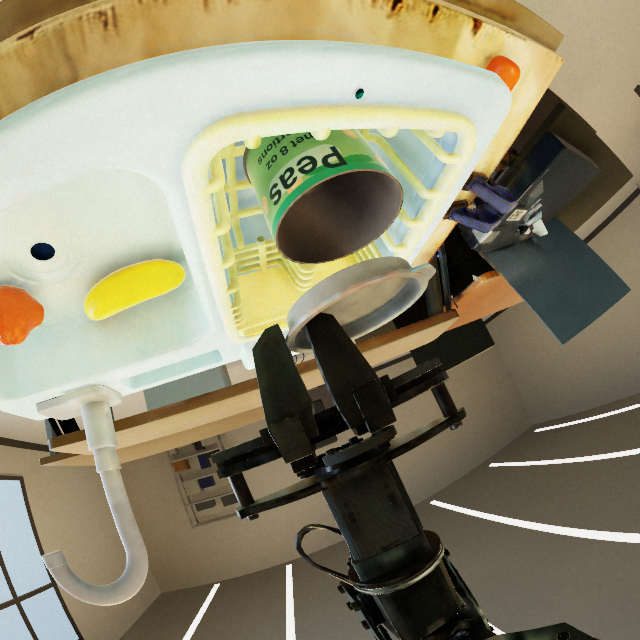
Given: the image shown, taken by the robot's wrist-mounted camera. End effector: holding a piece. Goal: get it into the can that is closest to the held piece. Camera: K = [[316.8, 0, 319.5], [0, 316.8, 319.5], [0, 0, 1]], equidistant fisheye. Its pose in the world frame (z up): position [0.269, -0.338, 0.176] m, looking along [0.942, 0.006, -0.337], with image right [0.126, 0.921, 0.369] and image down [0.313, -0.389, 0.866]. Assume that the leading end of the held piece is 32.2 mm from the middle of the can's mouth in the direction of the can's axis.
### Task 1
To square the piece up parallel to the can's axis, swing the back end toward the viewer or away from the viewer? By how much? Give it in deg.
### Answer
1° toward

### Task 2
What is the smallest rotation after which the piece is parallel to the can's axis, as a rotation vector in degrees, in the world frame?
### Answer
[1, -1, 0]

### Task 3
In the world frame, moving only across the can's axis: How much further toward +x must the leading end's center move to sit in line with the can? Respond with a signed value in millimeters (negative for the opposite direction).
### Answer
-8

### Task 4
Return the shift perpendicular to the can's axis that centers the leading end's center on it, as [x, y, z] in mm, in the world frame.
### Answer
[-8.3, 10.9, 0.0]

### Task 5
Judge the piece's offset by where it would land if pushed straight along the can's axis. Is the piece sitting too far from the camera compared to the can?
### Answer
Yes

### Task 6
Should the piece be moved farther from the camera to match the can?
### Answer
No

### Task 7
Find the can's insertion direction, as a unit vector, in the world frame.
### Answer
[0.00, 0.00, -1.00]

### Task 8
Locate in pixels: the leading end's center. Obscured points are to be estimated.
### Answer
[349, 297]

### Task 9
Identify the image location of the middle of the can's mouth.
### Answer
[342, 222]

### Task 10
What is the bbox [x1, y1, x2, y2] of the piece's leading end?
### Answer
[285, 255, 409, 330]

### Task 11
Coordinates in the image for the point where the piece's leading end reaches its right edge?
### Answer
[409, 266]

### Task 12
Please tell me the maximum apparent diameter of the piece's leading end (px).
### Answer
136

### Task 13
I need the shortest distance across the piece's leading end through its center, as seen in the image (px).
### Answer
49

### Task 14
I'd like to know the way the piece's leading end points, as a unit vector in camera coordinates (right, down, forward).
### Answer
[-0.39, -0.86, 0.33]

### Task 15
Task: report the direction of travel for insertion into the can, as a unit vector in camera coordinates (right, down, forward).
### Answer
[-0.37, -0.87, 0.34]

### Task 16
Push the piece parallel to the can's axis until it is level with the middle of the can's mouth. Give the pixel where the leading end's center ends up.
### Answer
[322, 240]

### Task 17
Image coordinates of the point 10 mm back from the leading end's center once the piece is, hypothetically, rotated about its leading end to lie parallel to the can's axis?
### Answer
[359, 317]
